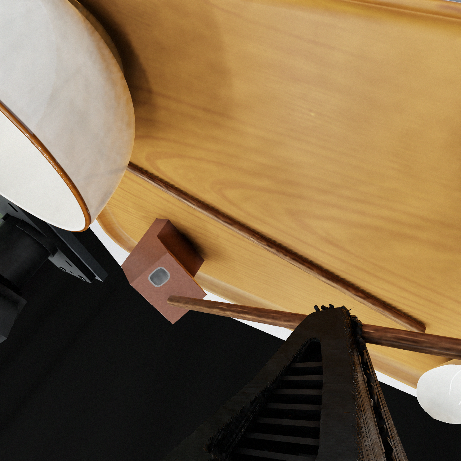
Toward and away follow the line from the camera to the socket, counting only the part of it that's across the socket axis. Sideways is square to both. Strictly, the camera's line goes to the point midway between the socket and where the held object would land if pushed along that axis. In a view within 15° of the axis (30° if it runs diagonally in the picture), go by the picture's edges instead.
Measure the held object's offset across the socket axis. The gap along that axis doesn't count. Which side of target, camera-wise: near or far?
Near.
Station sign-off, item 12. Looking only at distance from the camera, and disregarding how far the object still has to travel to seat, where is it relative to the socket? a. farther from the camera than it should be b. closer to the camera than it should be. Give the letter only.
b
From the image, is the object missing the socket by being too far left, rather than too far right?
Yes
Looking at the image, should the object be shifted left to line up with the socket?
No
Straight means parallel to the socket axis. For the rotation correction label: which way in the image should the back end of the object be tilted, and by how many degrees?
Left, 21°
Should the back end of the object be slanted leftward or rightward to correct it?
It should be slanted leftward.
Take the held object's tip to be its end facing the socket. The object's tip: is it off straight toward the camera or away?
Away, by 17°.
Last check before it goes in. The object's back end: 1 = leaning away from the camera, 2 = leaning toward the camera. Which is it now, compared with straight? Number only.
2
